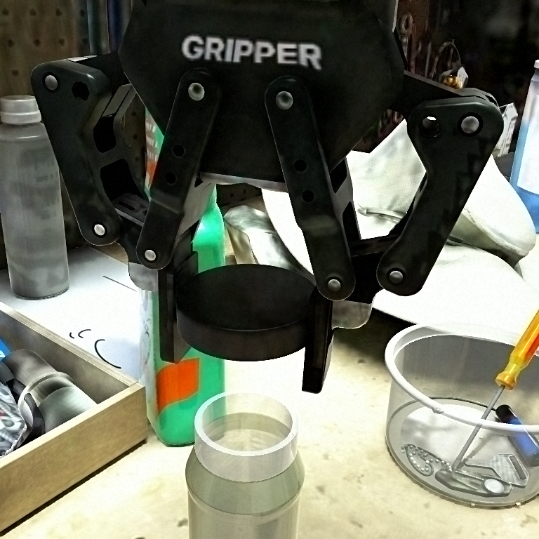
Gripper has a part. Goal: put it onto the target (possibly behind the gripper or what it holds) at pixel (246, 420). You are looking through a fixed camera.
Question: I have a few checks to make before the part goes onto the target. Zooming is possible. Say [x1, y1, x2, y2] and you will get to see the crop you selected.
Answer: [100, 210, 410, 520]
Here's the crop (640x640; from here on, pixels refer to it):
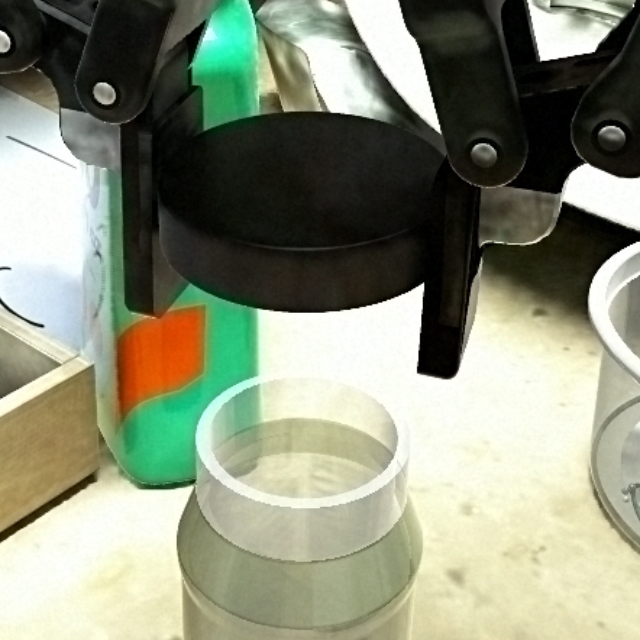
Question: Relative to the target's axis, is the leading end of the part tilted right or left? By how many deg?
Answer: Right, 1 deg
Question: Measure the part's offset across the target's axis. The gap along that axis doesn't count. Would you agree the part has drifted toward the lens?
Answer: Yes
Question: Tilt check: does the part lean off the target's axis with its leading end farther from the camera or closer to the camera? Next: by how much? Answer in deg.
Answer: Farther, 1 deg
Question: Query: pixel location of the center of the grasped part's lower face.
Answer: [307, 230]
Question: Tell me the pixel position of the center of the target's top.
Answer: [303, 433]
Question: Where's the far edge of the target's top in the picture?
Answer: [305, 369]
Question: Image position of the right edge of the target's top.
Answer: [412, 436]
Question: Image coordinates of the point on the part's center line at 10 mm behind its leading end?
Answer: [307, 179]
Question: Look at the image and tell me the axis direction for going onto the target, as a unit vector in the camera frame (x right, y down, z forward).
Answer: [-0.04, 0.91, 0.41]
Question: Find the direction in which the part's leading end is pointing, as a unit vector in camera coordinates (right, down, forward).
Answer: [-0.02, 0.90, 0.43]
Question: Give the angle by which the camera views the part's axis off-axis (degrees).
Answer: 59 deg
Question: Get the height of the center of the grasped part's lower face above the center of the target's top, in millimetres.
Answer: 45 mm
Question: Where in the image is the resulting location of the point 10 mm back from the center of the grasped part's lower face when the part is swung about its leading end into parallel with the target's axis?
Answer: [309, 178]
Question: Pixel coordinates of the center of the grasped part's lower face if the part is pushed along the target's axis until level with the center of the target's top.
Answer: [300, 442]
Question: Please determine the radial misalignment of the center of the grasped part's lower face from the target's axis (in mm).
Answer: 3 mm
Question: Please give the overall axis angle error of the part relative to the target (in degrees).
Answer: 2 deg
